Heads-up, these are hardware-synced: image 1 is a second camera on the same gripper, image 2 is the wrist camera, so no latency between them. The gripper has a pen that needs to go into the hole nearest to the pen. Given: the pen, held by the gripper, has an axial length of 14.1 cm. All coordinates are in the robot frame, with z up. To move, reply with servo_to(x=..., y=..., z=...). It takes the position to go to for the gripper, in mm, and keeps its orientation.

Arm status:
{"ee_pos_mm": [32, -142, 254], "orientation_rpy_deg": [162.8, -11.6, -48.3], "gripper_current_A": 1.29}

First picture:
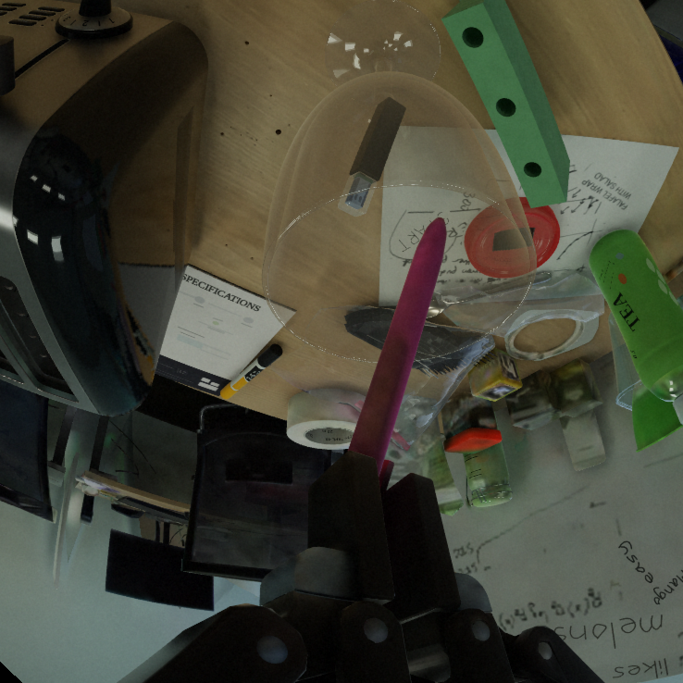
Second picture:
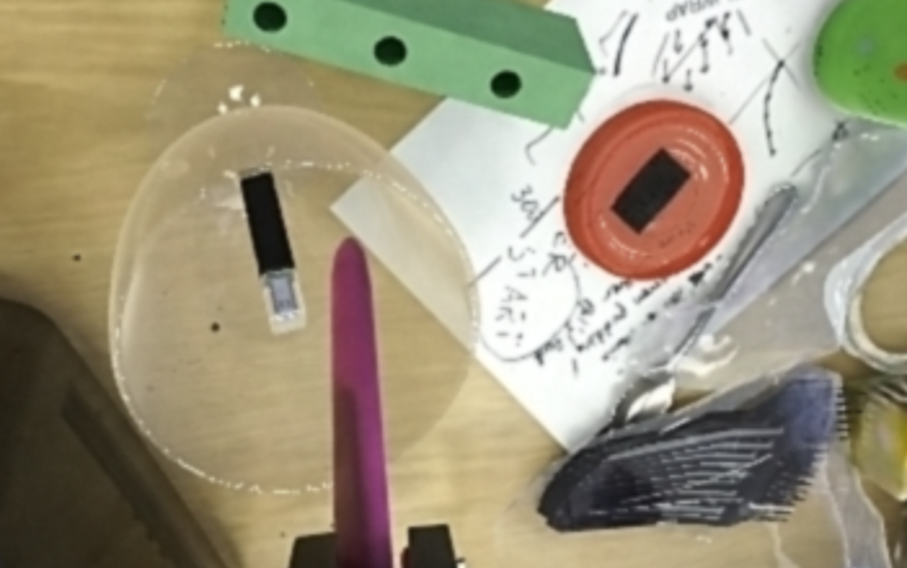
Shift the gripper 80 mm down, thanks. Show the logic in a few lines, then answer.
Now at [32, -142, 254]
Move by [0, 0, -80]
x: 32 + 0 = 32
y: -142 + 0 = -142
z: 254 - 80 = 174
Answer: servo_to(x=32, y=-142, z=174)
